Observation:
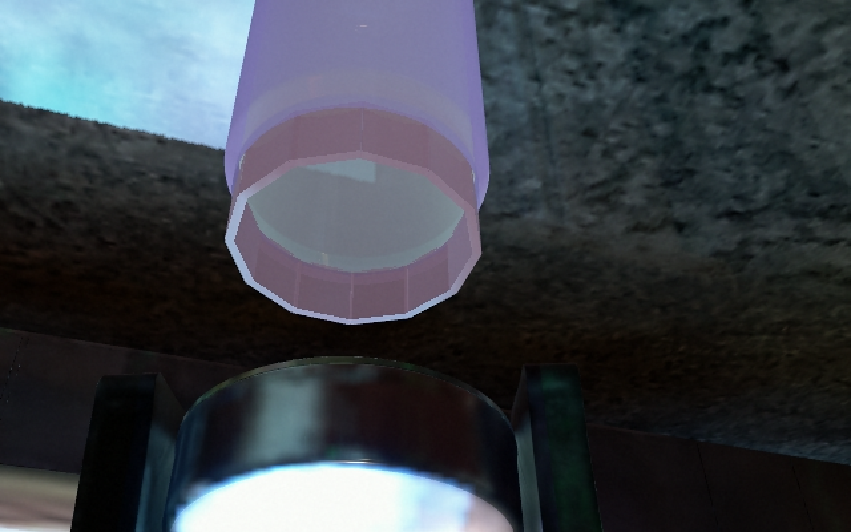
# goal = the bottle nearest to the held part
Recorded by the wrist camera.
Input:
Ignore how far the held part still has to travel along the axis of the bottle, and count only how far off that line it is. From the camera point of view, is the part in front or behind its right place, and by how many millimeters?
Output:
Behind, 7 mm

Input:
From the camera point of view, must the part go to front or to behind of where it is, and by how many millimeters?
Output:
To front, 7 mm
